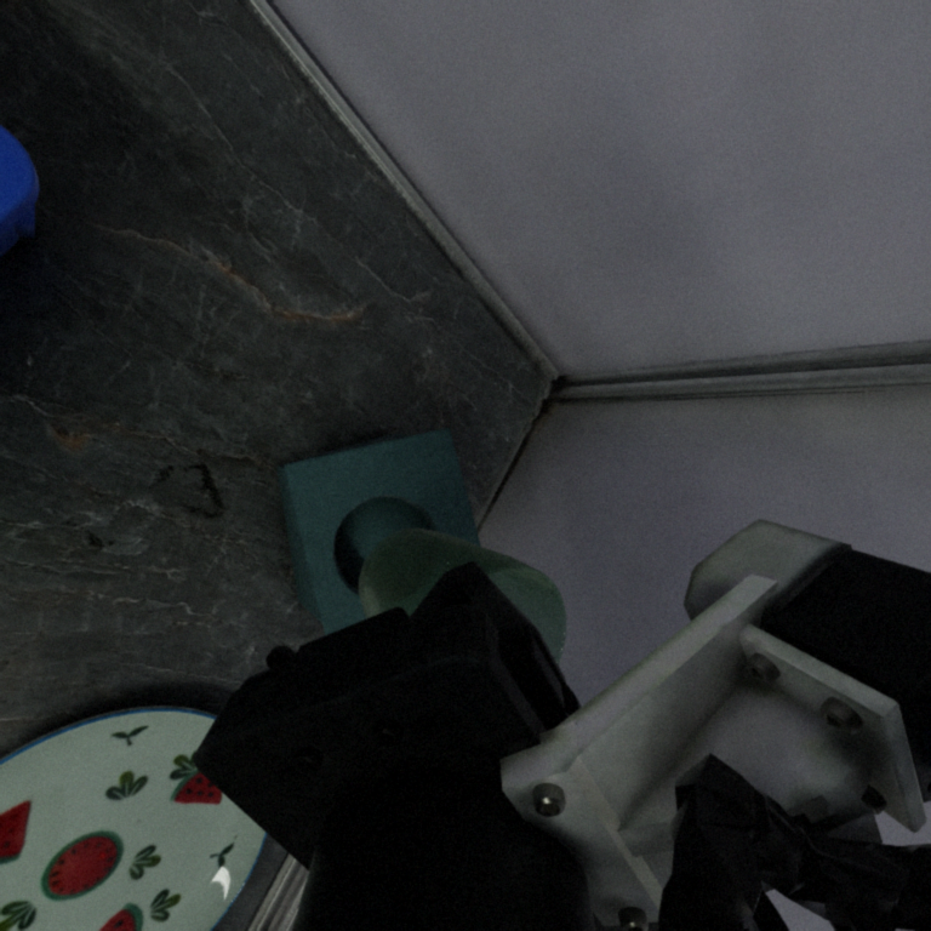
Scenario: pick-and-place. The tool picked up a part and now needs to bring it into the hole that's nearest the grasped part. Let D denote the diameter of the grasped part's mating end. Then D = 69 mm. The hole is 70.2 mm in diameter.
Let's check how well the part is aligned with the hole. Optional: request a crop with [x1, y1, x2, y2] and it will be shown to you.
[280, 450, 540, 710]
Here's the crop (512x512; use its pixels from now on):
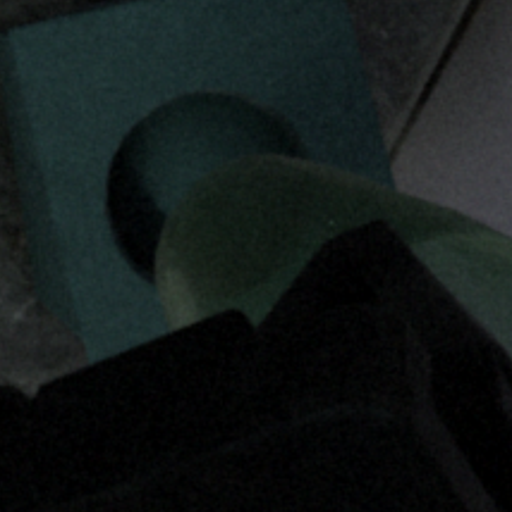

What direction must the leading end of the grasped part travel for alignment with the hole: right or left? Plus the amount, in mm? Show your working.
Leading end at [248, 246], hole at [213, 193]
Gap along the axis ≈ 31.2 mm
Pushed straight in, it lands at [238, 236]
Its miss has a component of 26.2 px right
Scale that way ≈ 3.0 px/mm
Offset = 26.2 / 3.0 = 8.7 mm
So: Left, 8.7 mm

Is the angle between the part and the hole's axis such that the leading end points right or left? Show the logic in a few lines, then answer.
Leading end at [248, 246]
20 mm back along its center line: [278, 273]
If it were straight, that would be at [256, 254]
The difference has a component of 23.1 px right
At about 3.52 px/mm, that's 23.1 / 3.52 = 6.6 mm
Its tail end leans asin(6.6 / 20) = 19° that way, so its leading end points left
So: Left

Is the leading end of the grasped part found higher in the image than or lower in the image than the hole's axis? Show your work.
Leading end at [248, 246], hole at [213, 193]
Gap along the axis ≈ 31.2 mm
Pushed straight in, it lands at [238, 236]
Its miss has a component of 43.3 px down in the image
Scale that way ≈ 3.01 px/mm
Offset = 43.3 / 3.01 = 14.4 mm
So: Lower

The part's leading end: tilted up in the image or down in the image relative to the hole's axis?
Up

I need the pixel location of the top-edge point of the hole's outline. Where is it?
[215, 88]

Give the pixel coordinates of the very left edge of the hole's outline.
[103, 194]

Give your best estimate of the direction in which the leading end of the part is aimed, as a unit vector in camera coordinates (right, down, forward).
[-0.53, -0.19, 0.83]
